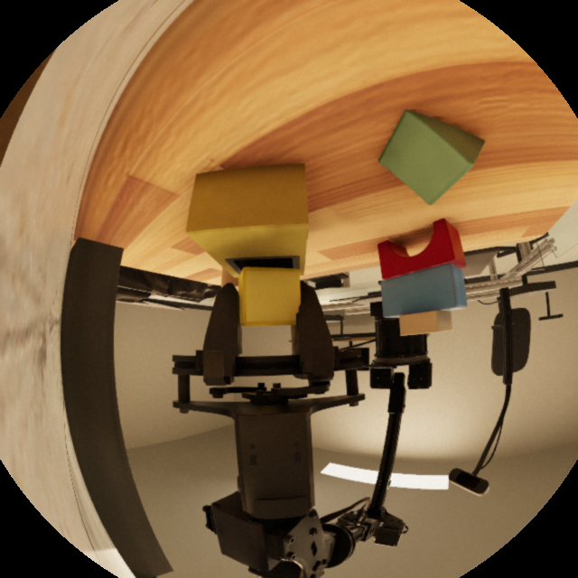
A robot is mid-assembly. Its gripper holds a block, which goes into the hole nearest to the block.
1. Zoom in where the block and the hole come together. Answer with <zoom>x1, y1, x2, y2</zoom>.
<zoom>220, 230, 330, 340</zoom>
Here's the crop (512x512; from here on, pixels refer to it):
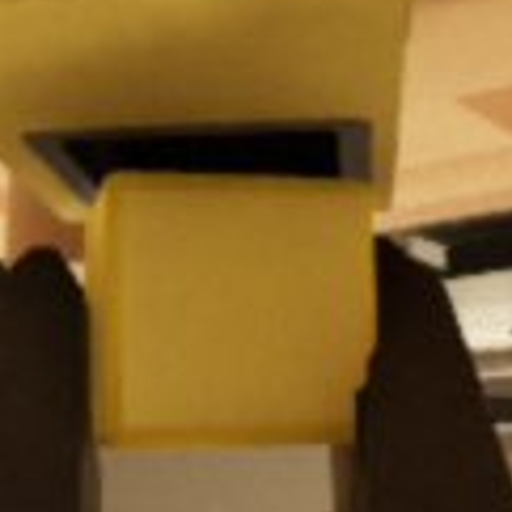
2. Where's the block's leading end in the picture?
(217, 197)
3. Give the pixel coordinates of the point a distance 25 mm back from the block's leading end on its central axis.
(221, 407)
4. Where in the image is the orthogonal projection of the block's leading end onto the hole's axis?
(212, 198)
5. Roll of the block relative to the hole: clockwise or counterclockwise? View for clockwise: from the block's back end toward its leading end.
clockwise
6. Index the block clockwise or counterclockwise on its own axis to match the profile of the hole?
counterclockwise
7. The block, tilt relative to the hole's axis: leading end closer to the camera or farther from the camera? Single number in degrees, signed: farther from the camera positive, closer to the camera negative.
-3
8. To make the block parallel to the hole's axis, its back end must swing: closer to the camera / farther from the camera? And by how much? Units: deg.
closer, 3°
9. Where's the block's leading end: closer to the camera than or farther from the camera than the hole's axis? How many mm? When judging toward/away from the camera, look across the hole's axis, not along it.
0 mm
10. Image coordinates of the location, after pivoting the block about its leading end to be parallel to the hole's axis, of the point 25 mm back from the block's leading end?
(217, 406)
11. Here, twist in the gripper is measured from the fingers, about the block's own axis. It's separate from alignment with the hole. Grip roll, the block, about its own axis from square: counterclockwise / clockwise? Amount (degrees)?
clockwise, 10°
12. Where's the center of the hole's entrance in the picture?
(212, 173)
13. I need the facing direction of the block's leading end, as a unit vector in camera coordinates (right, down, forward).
[-0.03, -0.99, 0.13]
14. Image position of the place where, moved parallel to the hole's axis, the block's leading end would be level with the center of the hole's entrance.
(217, 172)
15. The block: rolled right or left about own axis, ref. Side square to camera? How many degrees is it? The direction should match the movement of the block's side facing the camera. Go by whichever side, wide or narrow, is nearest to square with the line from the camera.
right, 12°
